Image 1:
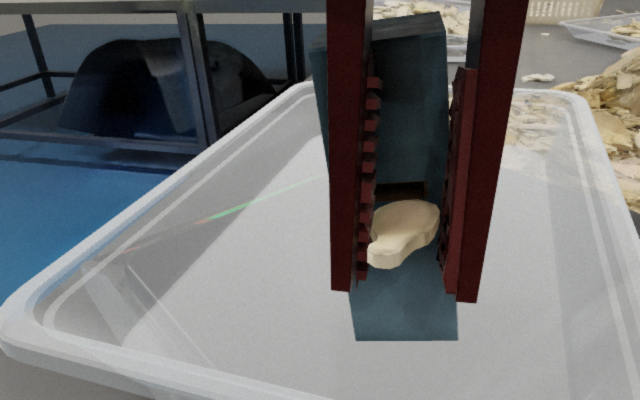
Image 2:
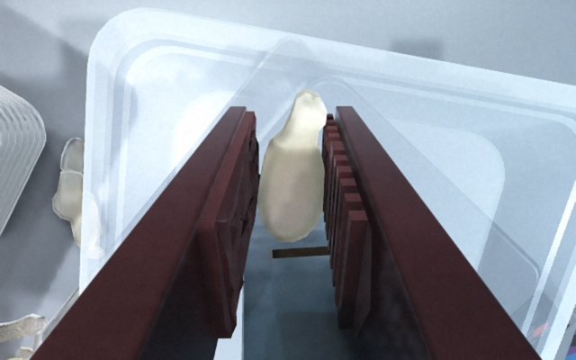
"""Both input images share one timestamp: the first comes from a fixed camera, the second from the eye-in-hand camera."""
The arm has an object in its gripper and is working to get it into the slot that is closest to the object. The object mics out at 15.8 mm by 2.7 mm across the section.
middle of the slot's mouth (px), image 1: [388, 192]
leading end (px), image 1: [409, 204]
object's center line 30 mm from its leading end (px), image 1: [390, 252]
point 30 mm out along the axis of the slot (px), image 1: [382, 261]
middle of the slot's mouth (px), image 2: [309, 251]
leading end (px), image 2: [287, 239]
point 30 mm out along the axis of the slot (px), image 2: [310, 122]
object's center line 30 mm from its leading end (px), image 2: [305, 115]
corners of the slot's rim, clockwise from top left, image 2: [271, 249], [343, 245], [350, 253], [272, 258]
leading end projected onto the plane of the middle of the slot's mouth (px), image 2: [287, 248]
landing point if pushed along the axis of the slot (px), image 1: [409, 200]
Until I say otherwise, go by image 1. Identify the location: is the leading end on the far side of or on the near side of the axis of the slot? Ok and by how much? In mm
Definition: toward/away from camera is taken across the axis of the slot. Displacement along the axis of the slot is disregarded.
far side, 2 mm
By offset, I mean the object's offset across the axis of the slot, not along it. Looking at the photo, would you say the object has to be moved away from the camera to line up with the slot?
No
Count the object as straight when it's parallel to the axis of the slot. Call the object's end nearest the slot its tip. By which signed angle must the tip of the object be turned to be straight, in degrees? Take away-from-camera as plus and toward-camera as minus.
-10°
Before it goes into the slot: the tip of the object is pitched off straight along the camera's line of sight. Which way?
Away from the lens
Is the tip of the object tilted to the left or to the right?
The tip is tilted to the right.
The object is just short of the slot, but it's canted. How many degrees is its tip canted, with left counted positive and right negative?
-7°
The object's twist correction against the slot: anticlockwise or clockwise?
The twist correction is clockwise.
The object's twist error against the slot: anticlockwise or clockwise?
The twist error is anticlockwise.
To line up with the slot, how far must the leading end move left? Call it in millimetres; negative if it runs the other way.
5
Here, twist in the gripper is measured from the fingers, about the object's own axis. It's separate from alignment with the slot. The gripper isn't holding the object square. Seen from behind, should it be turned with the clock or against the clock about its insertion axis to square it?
It should be turned with the clock.
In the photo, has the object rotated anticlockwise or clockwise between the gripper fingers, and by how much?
It has rotated 10° anticlockwise between the fingers.
